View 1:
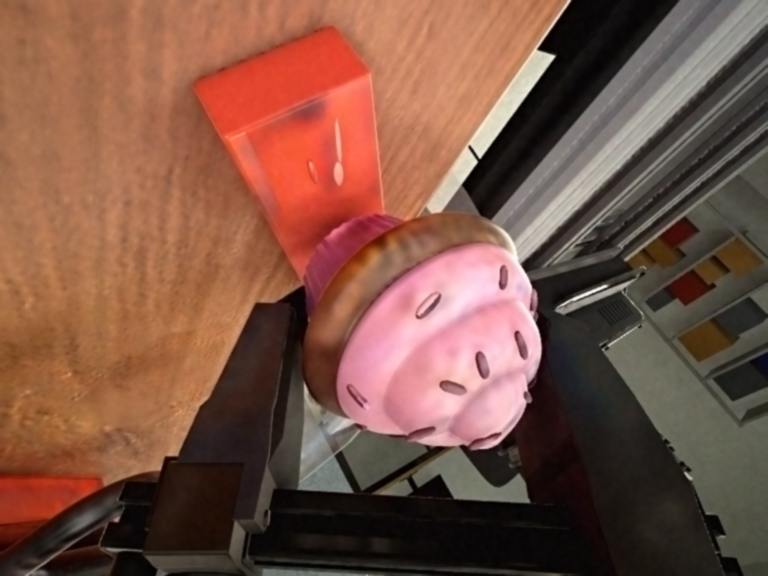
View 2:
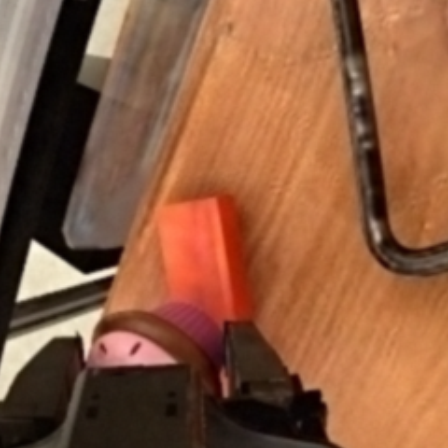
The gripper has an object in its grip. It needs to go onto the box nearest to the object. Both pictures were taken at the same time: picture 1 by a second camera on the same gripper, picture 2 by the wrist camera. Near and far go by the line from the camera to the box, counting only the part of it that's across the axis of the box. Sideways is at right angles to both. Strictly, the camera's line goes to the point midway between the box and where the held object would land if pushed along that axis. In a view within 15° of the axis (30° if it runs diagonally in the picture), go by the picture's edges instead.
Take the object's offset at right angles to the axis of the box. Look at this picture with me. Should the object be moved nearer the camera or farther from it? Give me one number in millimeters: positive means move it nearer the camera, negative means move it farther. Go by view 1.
-2.5 mm
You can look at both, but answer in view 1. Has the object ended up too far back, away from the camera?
No
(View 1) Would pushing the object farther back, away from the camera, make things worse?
No
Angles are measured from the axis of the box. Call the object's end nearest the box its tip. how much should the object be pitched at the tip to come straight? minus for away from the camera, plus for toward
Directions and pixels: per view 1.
+18°
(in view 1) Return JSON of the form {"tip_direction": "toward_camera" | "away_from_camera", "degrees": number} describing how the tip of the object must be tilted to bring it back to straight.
{"tip_direction": "toward_camera", "degrees": 18}
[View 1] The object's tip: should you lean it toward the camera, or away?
toward
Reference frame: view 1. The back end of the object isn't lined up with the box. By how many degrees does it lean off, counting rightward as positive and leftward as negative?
+8°
